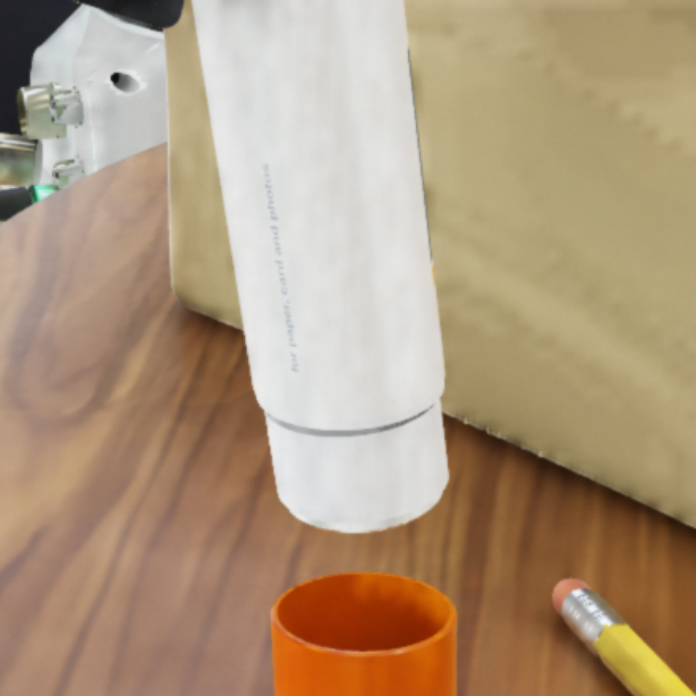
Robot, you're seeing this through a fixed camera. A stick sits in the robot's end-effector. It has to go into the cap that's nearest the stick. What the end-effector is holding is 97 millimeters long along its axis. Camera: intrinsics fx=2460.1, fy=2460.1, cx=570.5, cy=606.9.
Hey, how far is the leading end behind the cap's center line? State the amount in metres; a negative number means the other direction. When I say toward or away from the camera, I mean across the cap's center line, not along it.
-0.0020
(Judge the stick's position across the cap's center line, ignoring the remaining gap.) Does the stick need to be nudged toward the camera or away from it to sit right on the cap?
Away from it
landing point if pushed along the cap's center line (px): (367, 619)
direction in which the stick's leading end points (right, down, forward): [0.06, 0.85, 0.52]
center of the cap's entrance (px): (363, 612)
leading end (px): (365, 499)
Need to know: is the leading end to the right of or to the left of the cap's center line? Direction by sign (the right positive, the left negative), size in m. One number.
0.0005
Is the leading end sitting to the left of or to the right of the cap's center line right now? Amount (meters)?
right, 0.0005 m
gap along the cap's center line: 0.0196 m
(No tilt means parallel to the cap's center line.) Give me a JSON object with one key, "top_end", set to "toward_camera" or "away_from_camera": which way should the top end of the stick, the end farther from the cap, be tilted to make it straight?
{"top_end": "away_from_camera"}
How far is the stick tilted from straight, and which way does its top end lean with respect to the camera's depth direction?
3 degrees, top end toward the camera
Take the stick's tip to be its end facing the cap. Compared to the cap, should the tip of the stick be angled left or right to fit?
Left.
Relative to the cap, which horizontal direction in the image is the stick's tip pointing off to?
Right
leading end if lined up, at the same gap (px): (361, 493)
